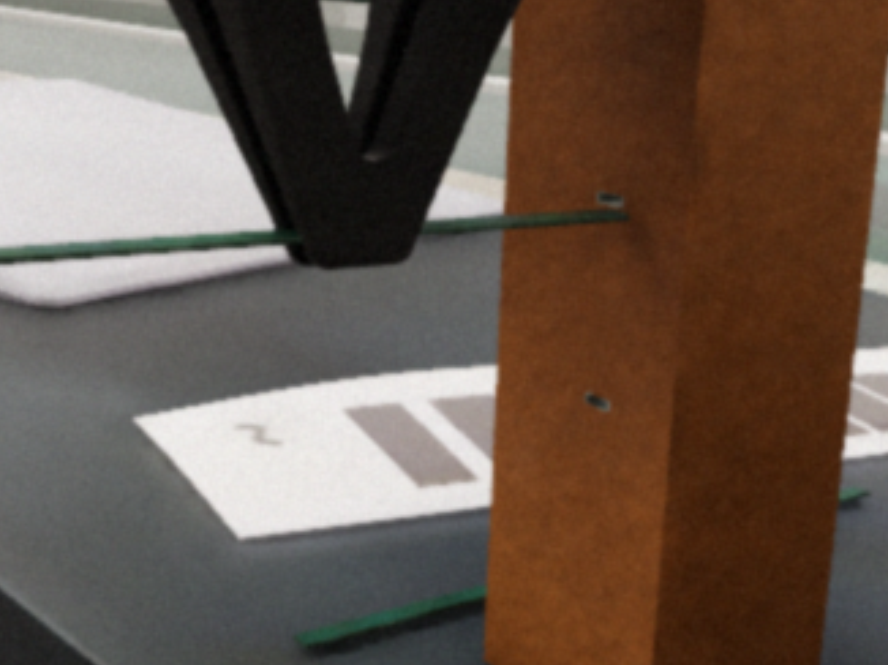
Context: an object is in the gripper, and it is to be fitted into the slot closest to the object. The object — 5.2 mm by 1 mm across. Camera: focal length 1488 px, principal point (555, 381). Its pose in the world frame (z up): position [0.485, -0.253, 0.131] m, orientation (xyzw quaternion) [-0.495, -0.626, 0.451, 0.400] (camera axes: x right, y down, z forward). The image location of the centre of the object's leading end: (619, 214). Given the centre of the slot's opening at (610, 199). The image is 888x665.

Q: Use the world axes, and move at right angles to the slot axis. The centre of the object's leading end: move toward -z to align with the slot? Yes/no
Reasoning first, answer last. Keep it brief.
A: Move toward the bottom of the picture ≈ -2.4 mm, along [0.14, 0.15, -0.98]
Move away from the viewer ≈ 2.7 mm, along [-0.66, -0.73, -0.20]
z: -2.4 × -0.98 + 2.7 × -0.2 = 1.8 mm
Answer: no

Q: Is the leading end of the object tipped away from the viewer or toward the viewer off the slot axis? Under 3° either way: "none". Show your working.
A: If it were straight, the object would be seen about 51° from end-on
It's seen about 51° from end-on
Its rear end leans 51 - 51 = 0°
Answer: none

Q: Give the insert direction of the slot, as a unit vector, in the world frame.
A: [-0.74, 0.67, 0.00]

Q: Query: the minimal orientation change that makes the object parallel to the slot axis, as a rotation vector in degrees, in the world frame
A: [0, 0, 0]

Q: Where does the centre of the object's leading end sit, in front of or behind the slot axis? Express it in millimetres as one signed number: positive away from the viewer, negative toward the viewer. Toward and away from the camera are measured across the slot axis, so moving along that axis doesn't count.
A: -2.7

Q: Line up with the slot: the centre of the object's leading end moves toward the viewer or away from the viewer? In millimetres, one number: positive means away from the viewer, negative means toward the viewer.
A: 2.7

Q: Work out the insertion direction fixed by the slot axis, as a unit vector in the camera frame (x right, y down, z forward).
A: [0.80, -0.12, 0.59]

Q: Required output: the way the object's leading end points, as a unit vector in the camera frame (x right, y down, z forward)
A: [0.80, -0.12, 0.59]

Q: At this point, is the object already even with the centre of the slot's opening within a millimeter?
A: yes

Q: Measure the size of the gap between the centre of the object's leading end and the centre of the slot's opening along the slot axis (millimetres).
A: 0.6 mm

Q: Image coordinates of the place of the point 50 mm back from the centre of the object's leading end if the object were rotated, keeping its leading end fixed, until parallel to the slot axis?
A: (338, 235)

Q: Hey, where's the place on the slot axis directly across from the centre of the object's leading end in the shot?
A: (607, 199)

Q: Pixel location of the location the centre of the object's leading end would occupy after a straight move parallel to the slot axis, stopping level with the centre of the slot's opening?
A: (622, 214)
